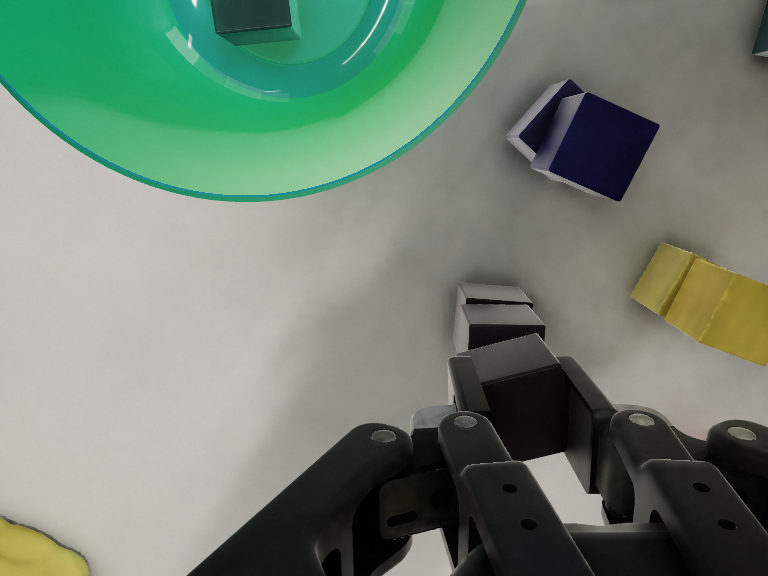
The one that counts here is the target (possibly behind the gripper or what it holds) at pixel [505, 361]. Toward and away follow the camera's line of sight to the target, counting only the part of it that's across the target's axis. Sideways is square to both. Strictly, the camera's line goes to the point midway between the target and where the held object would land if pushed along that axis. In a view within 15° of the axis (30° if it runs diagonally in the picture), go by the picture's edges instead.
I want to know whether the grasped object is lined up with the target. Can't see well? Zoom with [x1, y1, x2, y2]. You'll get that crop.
[390, 280, 580, 470]
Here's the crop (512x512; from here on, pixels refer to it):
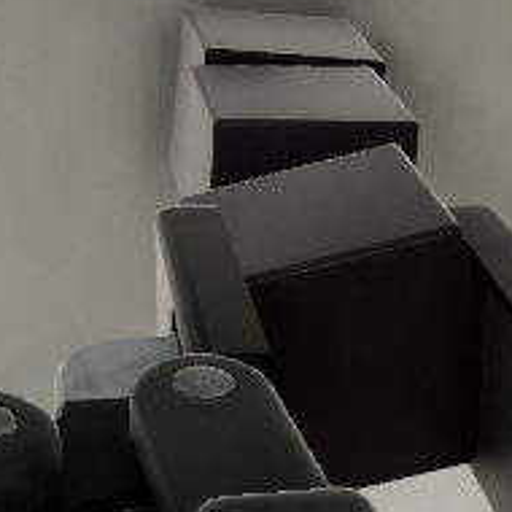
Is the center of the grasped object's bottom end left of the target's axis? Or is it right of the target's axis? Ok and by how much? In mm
Left, 2.9 mm
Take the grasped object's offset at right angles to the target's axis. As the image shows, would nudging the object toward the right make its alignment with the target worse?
No
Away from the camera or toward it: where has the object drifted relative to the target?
Toward it
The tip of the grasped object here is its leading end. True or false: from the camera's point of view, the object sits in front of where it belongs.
True
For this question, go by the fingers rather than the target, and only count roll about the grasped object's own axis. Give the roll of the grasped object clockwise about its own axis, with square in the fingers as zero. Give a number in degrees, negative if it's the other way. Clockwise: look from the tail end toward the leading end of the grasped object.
-15
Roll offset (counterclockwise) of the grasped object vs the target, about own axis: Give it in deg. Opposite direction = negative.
16
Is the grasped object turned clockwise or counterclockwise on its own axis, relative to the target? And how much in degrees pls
Counterclockwise, 16°
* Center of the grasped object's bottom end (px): (310, 269)
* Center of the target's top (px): (311, 218)
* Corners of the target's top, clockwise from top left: (213, 119), (423, 122), (406, 314), (204, 311)
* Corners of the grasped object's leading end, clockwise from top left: (175, 196), (396, 139), (442, 341), (227, 393)
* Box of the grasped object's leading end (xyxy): [175, 139, 442, 393]
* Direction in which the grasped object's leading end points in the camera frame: [0.01, -0.24, 0.97]
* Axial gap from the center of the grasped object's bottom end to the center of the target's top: 16.9 mm
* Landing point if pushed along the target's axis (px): (283, 214)
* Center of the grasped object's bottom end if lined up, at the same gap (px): (341, 274)
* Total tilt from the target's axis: 0°
